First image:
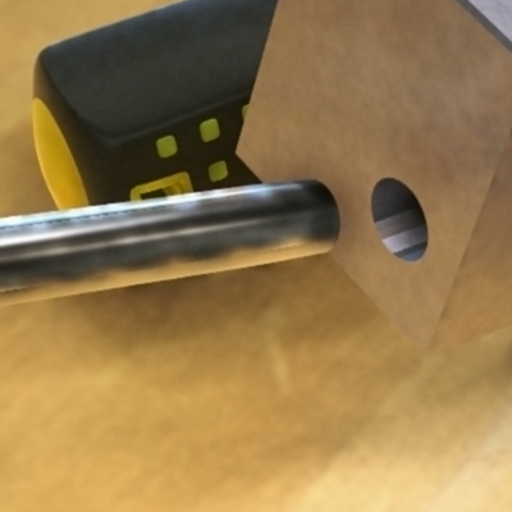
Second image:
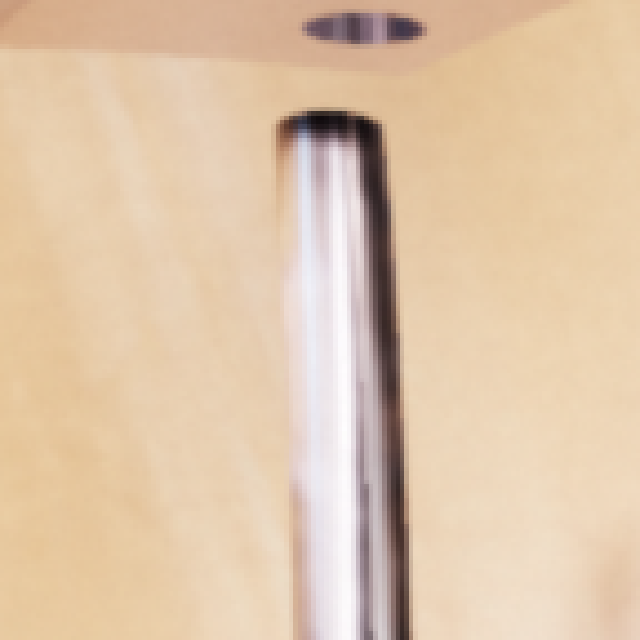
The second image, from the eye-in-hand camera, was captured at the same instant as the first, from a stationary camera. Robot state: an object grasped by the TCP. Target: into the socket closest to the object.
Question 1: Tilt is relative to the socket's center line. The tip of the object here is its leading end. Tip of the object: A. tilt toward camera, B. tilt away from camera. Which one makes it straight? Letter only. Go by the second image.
A
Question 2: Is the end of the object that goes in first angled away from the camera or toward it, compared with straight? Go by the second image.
away
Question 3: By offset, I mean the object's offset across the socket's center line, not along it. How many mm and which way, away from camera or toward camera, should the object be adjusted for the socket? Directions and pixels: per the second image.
2 mm away from the camera.
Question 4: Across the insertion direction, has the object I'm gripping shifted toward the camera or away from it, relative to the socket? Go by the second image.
It has shifted toward the camera.
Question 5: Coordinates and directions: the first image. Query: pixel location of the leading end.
(316, 216)
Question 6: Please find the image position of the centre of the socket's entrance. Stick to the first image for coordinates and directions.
(399, 219)
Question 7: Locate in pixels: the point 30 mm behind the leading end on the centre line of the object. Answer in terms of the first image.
(79, 245)
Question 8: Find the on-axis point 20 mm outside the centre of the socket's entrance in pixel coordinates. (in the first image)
(251, 273)
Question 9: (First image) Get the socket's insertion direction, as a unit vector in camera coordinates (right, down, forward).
[0.78, -0.29, 0.56]
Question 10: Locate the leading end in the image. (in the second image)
(329, 129)
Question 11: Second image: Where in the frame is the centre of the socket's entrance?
(364, 29)
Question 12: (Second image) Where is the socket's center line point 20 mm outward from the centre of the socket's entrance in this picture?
(378, 275)
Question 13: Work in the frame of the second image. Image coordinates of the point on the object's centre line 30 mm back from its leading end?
(346, 505)
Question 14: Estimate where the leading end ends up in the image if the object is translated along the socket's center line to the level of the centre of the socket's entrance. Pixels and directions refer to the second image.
(322, 22)
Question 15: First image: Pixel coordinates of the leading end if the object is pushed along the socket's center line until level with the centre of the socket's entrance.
(379, 194)
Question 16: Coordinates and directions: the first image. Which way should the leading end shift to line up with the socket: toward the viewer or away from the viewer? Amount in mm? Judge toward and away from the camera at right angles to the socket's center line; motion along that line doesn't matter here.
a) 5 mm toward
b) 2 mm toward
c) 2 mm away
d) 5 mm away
b
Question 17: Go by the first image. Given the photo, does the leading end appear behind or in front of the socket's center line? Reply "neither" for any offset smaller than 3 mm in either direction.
neither
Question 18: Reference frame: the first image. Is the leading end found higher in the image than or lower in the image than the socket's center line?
Higher
